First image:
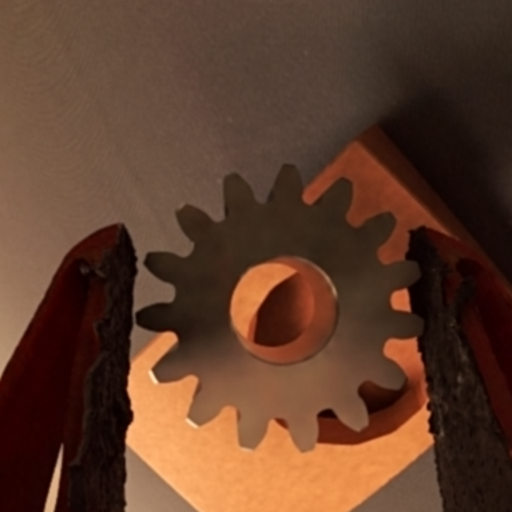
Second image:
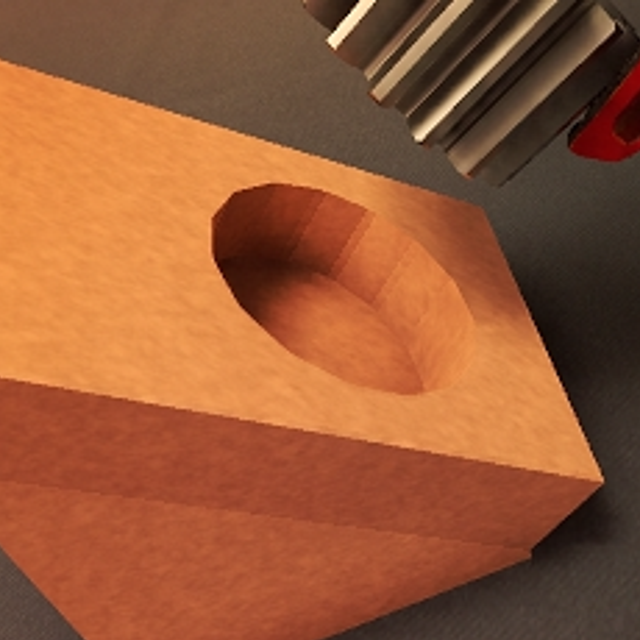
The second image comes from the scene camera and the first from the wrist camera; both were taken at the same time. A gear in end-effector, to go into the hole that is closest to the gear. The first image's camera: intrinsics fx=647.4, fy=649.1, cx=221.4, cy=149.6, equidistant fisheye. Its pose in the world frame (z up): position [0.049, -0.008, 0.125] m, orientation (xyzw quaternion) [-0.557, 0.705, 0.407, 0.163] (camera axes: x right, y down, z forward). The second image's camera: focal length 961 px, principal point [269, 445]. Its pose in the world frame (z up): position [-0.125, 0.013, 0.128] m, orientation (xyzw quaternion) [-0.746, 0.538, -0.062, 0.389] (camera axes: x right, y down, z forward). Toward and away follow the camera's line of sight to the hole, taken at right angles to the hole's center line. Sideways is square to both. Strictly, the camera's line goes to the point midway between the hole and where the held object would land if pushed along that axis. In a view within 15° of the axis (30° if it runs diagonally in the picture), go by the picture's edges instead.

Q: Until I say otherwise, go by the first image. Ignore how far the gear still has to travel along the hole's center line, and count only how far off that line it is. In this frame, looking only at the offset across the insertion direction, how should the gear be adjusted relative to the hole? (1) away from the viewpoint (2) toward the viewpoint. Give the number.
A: 1
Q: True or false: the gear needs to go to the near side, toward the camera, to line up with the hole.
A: False
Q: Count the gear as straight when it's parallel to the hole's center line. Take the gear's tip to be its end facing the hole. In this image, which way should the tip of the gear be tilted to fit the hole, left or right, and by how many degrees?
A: Right, 8 degrees
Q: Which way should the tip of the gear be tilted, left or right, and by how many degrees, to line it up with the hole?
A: Right, 8 degrees
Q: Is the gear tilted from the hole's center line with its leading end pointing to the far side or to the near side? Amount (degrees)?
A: Far side, 14°
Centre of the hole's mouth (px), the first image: [343, 356]
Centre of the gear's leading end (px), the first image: [272, 305]
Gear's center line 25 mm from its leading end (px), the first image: [284, 310]
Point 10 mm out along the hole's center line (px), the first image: [342, 372]
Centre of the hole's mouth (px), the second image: [348, 281]
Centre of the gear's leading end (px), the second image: [405, 78]
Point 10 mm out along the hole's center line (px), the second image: [382, 229]
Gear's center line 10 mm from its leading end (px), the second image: [456, 23]
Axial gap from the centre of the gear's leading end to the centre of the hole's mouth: 21.7 mm
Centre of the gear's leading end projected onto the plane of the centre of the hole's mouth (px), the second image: [338, 196]
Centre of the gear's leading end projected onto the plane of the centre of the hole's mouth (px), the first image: [283, 281]
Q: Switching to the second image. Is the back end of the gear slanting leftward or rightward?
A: It slants rightward.
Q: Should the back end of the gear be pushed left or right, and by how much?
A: Left, 13°
